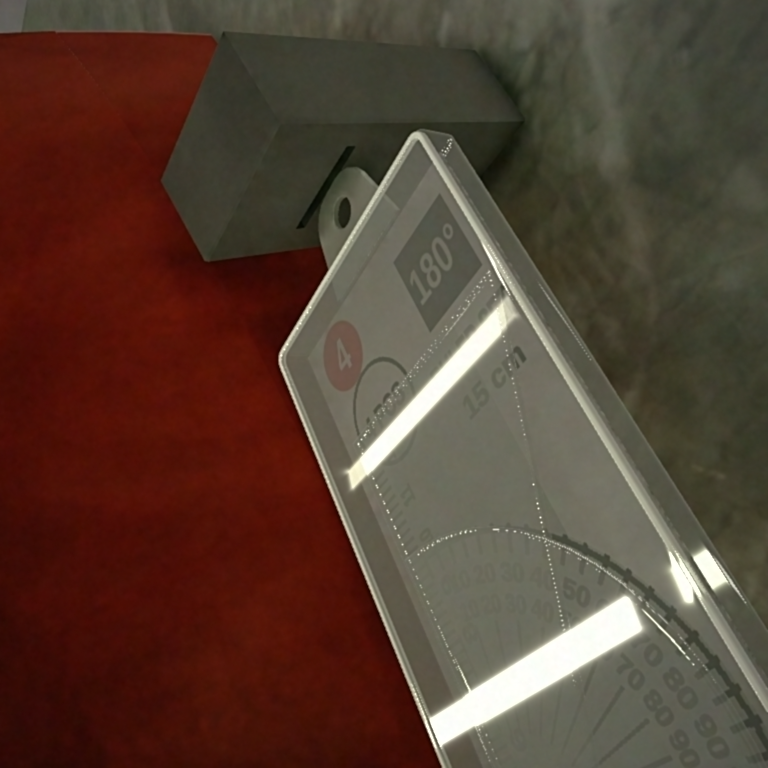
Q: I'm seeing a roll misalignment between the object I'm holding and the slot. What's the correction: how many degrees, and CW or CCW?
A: 1.7° CCW
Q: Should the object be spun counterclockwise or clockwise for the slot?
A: Counterclockwise
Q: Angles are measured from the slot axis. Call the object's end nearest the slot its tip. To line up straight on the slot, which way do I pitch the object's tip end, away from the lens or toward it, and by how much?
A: Toward the lens, 12.5°
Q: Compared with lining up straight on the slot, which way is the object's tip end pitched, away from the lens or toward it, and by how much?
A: Away from the lens, 12.5°
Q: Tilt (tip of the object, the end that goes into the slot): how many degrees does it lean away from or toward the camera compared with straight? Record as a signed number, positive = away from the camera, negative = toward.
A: 12.5°
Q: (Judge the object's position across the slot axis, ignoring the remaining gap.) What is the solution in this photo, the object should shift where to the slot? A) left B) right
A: A
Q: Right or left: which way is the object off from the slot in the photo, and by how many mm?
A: Right, 1.7 mm
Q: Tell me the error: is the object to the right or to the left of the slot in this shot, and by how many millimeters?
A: To the right, 1.7 millimeters
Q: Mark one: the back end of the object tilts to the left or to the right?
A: left
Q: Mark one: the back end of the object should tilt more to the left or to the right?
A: right
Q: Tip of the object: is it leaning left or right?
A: Right.
